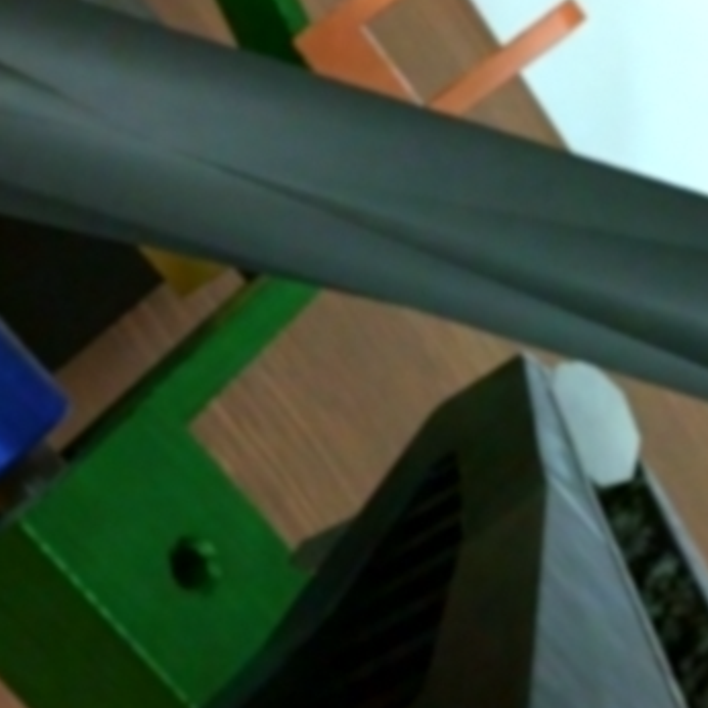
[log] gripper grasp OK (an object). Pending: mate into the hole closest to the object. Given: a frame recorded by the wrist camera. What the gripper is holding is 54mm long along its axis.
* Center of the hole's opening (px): (194, 566)
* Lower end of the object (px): (292, 563)
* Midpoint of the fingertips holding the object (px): (548, 435)
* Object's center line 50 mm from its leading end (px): (569, 434)
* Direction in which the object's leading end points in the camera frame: [-0.73, 0.40, 0.56]
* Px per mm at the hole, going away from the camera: 6.4
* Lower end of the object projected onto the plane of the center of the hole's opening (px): (254, 581)

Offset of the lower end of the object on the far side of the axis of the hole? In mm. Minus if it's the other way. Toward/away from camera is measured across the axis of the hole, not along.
8

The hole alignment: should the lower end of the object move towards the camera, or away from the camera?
Towards

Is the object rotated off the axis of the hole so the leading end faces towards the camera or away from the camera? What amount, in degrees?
Away, 0.9°
